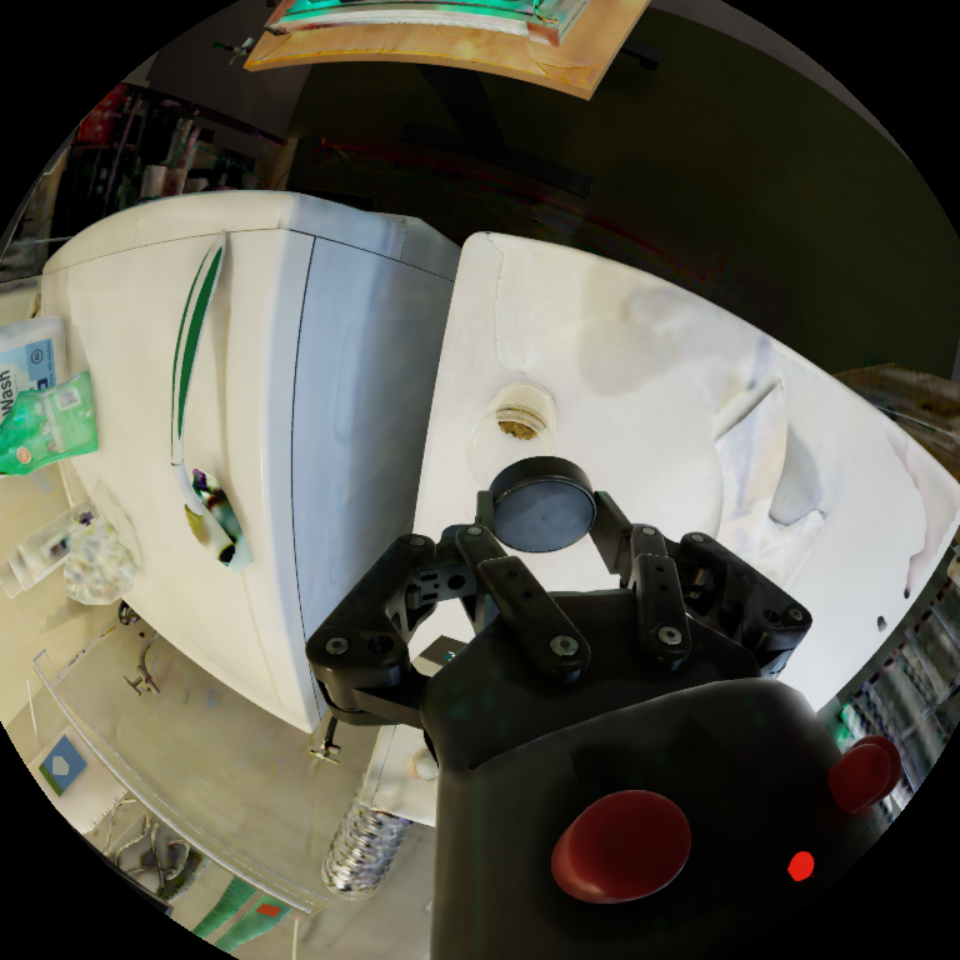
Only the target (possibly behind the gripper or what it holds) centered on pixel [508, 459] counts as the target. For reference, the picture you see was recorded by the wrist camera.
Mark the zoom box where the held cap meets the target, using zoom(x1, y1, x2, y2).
zoom(400, 400, 660, 660)
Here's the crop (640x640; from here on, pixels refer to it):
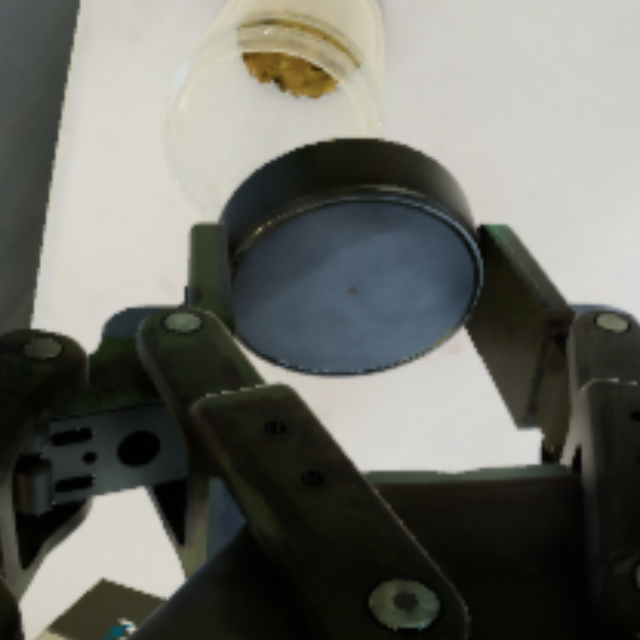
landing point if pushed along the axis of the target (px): (348, 214)
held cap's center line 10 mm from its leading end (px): (350, 278)
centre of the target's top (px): (267, 146)

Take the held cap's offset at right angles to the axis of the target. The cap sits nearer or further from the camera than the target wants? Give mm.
Further, 10 mm.

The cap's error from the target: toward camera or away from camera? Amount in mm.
Away from camera, 10 mm.
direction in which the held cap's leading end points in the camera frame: [0.01, -0.65, 0.76]

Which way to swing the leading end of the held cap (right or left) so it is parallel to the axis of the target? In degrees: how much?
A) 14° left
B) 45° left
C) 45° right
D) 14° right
D

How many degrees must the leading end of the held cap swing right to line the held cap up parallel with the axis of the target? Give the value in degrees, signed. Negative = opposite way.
+14
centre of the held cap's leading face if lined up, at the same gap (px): (258, 169)
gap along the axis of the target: 0.013 m

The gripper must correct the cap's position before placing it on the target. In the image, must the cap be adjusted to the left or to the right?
To the left
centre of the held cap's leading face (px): (344, 241)

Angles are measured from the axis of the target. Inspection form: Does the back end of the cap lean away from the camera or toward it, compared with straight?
The back end leans 15° away from the camera.

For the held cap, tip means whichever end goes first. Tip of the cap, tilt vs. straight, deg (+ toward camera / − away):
15°
